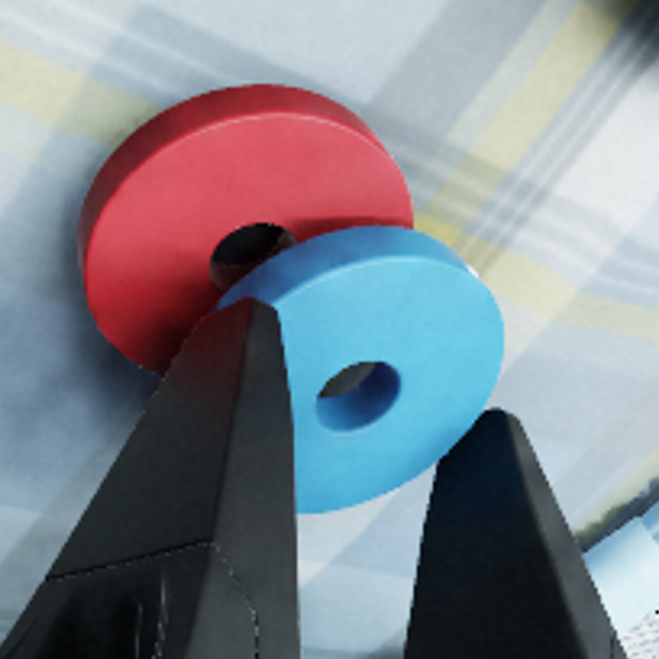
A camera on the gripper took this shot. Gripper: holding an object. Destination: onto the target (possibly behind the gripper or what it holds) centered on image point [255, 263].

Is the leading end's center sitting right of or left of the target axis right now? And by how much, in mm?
4.1 mm right

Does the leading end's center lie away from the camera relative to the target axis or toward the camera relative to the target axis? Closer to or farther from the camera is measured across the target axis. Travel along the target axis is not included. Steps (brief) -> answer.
Leading end at [335, 362], target at [255, 263]
Gap along the axis ≈ 5.0 mm
Pushed straight on, it lands at [324, 338]
Its miss has a component of 97.3 px away from the camera
Scale that way ≈ 5.46 px/mm
Offset = 97.3 / 5.46 = 17.8 mm
Answer: away

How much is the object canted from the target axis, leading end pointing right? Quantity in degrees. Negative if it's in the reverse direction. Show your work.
Leading end at [335, 362]
10 mm back along its center line: [365, 408]
If it were straight, that would be at [360, 412]
The difference has a component of 6.2 px right
At about 7.83 px/mm, that's 6.2 / 7.83 = 0.8 mm
Its back end leans asin(0.8 / 10) = 5° that way, so its leading end points left
Answer: -5
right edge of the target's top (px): [411, 190]
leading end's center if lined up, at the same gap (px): [265, 286]
